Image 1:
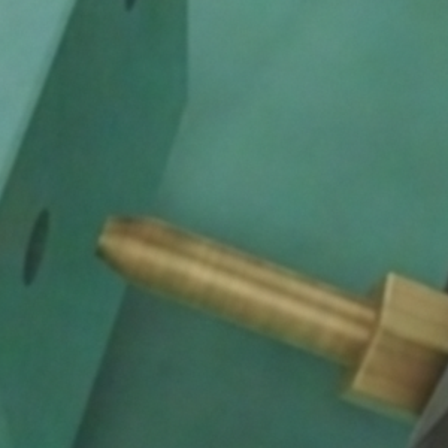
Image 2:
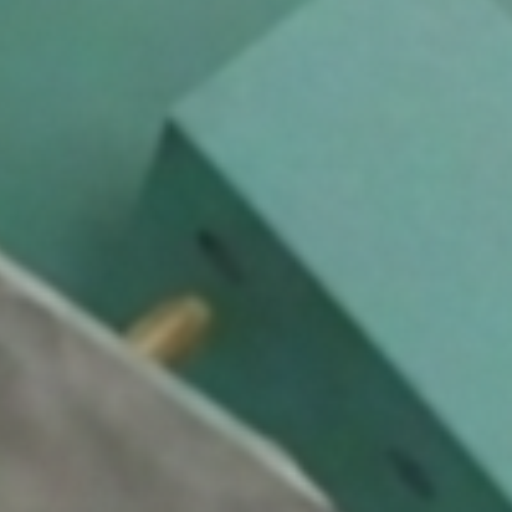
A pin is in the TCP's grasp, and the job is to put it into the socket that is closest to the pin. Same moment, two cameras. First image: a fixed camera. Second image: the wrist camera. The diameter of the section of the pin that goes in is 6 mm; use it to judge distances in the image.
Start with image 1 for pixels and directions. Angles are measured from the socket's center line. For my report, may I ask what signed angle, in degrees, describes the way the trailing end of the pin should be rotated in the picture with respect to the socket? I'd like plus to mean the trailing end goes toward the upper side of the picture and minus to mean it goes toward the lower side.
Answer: +7°

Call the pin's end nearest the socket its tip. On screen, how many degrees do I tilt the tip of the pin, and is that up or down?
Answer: 7°, down

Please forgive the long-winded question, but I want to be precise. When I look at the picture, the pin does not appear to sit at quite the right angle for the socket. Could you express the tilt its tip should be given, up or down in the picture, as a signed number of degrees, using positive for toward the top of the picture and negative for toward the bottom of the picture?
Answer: -7°

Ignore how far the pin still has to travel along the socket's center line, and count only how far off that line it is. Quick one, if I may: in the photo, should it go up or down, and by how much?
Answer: Down, 2 mm

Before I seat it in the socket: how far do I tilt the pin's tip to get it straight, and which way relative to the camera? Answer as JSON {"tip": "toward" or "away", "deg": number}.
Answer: {"tip": "away", "deg": 12}

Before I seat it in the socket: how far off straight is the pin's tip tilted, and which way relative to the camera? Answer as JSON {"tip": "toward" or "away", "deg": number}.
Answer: {"tip": "toward", "deg": 12}

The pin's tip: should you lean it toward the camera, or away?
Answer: away

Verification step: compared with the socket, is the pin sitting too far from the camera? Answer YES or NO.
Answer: YES
